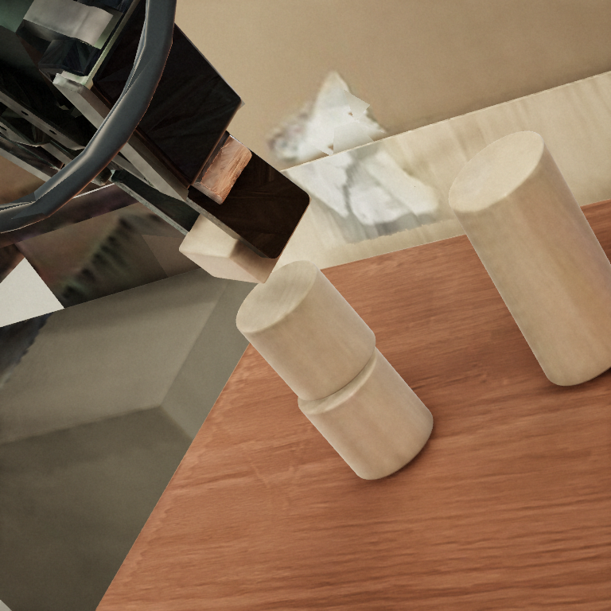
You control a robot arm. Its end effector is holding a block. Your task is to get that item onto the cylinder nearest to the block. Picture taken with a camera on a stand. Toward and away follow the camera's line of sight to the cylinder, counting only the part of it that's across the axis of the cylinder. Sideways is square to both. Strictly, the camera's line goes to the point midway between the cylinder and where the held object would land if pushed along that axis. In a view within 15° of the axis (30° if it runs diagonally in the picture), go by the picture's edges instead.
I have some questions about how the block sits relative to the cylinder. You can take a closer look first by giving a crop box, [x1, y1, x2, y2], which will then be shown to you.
[190, 140, 450, 400]
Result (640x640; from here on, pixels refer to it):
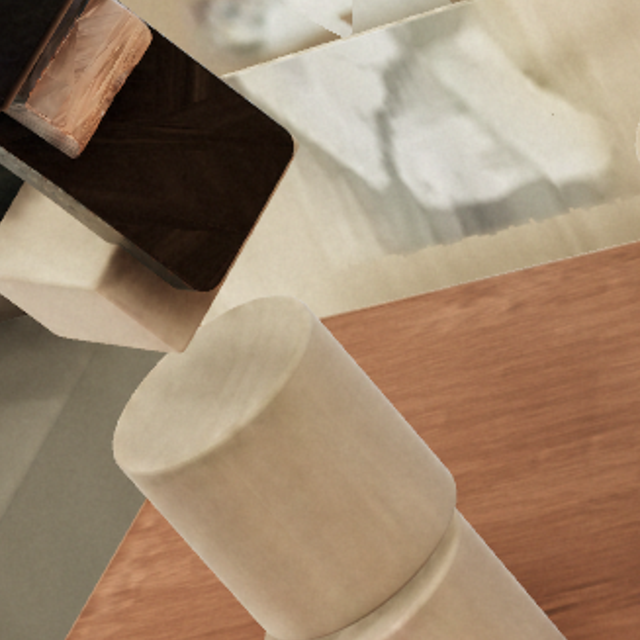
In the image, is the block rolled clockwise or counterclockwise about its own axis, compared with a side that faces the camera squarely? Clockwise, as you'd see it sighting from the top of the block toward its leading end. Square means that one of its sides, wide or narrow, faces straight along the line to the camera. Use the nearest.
counterclockwise
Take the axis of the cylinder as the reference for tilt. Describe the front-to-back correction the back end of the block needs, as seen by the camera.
Leaning away from the camera
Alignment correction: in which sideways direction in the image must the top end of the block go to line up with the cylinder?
Right
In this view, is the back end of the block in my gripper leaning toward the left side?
Yes
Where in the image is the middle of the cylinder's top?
(208, 380)
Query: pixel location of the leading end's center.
(180, 240)
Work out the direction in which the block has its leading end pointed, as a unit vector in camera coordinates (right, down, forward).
[0.71, 0.52, 0.48]
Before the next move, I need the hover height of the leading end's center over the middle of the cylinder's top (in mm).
15.3
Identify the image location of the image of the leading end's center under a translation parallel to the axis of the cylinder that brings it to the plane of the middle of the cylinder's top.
(259, 331)
